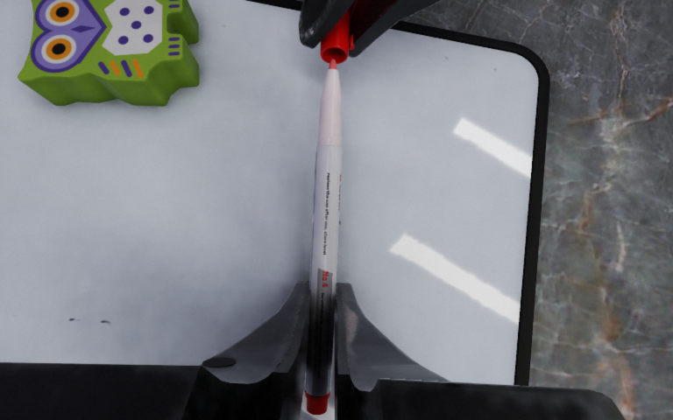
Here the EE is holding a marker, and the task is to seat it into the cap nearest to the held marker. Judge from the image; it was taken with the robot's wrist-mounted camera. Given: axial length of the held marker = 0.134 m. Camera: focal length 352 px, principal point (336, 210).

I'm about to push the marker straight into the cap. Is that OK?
Not yet. Swing the marker's tail end 15° towards the camera, pivoting on its leading end. Then push it straight in.
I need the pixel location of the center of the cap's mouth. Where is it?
(334, 55)
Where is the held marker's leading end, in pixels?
(333, 59)
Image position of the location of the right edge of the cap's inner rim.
(346, 56)
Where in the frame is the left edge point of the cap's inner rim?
(322, 55)
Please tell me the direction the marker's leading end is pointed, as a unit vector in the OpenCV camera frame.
[0.05, -1.00, -0.03]
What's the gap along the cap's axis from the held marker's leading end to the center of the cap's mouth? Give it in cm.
0.16 cm
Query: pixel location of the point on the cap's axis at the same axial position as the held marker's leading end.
(334, 59)
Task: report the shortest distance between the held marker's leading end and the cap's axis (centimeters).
0.03
